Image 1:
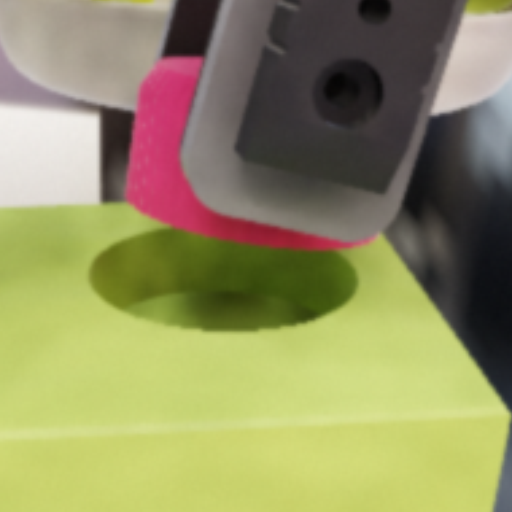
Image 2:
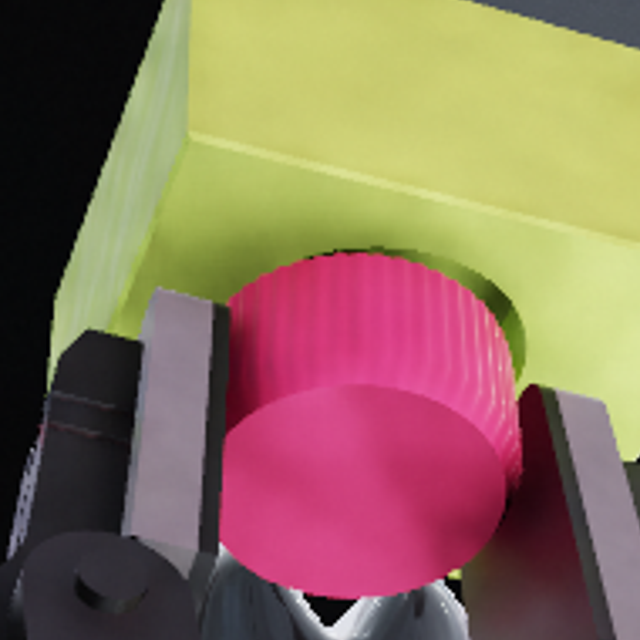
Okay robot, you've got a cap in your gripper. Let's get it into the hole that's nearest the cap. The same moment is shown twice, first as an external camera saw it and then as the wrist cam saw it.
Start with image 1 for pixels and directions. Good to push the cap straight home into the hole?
Not yet. Tilt the cap's rear end 6° left and 6° closer to the camera, pivoting on its leading end. Shift the cap 3.2 mm left and 3.8 mm closer to the camera. Then slide it straight in.
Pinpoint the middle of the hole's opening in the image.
(223, 271)
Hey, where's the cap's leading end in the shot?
(253, 209)
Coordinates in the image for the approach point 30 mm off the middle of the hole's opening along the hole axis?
(233, 17)
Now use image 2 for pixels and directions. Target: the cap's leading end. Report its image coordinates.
(354, 378)
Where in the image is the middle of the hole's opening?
(368, 358)
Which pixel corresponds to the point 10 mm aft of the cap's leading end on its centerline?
(354, 450)
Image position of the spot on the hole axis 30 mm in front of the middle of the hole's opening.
(383, 611)
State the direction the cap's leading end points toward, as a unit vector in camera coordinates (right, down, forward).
[-0.03, -0.66, 0.75]
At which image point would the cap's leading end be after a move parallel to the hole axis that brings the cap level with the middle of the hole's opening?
(351, 327)
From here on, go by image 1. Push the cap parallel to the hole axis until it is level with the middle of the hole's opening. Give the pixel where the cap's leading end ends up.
(250, 260)
